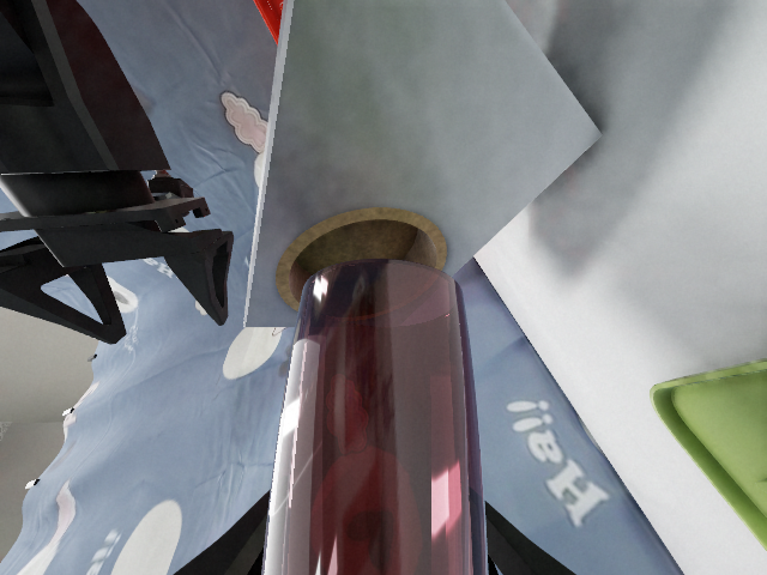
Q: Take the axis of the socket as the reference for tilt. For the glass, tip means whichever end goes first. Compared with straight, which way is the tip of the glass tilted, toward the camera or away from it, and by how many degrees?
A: Toward the camera, 4°

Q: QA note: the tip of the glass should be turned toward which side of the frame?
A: Left

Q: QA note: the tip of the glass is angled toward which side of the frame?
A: Right

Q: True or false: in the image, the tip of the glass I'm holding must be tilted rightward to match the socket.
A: False

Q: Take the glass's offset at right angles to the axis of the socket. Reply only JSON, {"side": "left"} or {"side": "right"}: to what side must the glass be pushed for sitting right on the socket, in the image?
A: {"side": "left"}
